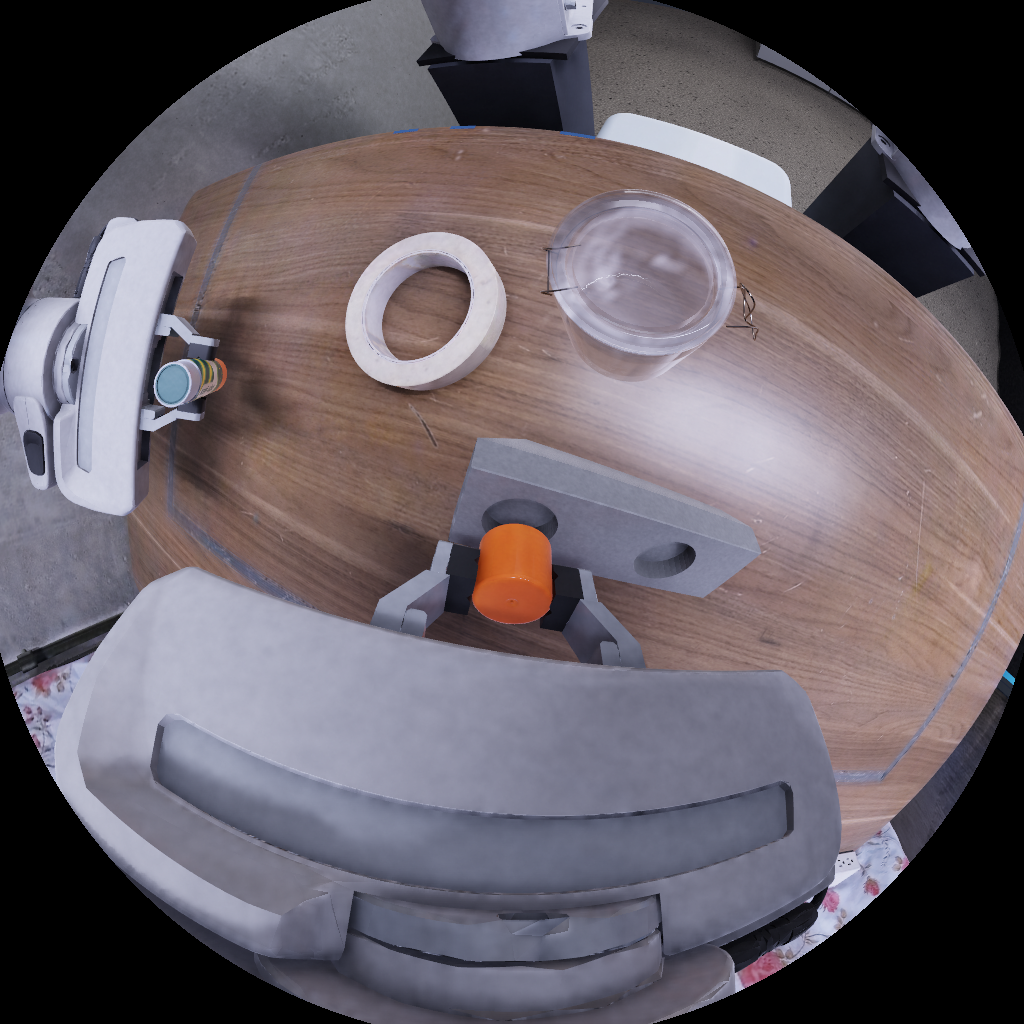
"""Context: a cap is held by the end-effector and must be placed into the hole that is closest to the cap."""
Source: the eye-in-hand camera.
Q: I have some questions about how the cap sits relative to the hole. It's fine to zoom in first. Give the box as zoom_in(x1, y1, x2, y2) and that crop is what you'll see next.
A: zoom_in(390, 420, 610, 640)
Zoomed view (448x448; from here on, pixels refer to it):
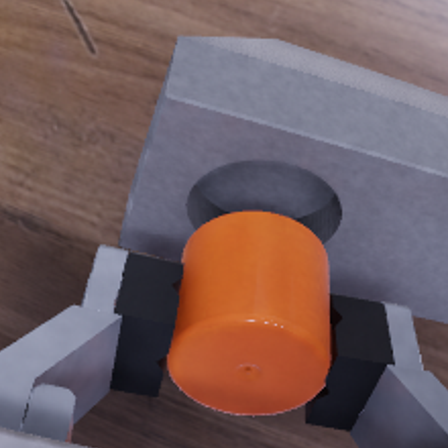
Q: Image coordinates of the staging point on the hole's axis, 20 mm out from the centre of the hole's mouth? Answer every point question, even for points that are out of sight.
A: [257, 298]
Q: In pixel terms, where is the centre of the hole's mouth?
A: [263, 213]
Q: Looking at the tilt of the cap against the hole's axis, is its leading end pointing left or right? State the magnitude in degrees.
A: 1° left
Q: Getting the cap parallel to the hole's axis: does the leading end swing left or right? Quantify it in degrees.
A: 1° right
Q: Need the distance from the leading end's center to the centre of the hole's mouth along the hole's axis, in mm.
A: 15
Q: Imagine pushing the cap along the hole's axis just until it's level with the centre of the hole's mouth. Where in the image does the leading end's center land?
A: [260, 202]
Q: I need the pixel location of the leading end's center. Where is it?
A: [255, 265]
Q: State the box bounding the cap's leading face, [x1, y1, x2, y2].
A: [182, 210, 328, 313]
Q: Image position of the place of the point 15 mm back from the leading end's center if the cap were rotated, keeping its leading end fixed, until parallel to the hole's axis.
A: [249, 337]
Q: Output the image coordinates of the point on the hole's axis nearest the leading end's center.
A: [259, 276]
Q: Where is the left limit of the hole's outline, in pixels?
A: [186, 207]
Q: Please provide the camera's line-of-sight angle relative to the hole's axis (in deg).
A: 51
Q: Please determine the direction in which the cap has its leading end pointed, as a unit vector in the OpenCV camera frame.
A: [0.05, -0.63, 0.77]
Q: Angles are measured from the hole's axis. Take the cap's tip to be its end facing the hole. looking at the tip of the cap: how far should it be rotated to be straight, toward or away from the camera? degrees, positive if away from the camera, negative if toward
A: -10°
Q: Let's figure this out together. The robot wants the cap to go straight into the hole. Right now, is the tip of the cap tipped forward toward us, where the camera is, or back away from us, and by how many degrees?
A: Back away from us, 10 degrees.
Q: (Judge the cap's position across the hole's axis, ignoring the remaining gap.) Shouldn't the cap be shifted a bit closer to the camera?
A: No
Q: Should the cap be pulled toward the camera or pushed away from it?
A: pushed
